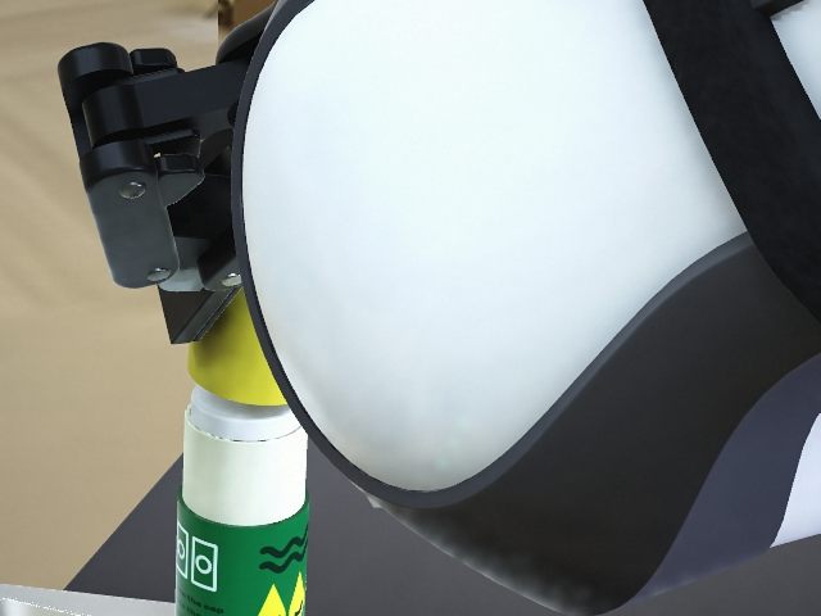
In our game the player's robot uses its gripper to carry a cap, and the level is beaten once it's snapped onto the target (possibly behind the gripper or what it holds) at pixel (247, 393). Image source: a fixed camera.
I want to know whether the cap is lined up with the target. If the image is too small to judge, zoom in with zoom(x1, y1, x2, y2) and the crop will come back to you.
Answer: zoom(150, 310, 390, 550)
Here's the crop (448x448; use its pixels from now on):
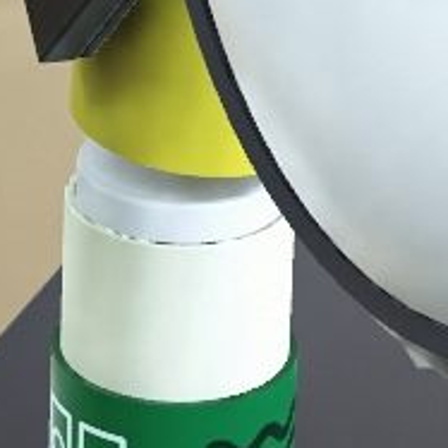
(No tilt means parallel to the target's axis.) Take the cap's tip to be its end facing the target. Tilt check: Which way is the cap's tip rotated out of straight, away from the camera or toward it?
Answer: The tip is rotated 3° away from the camera.
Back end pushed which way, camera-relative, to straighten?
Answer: Away from the camera.
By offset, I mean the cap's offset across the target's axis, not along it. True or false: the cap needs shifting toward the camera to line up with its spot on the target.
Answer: True
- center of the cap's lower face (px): (201, 111)
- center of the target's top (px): (181, 155)
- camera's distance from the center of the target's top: 71.3 cm
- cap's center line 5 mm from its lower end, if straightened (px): (202, 73)
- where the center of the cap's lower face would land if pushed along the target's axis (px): (199, 148)
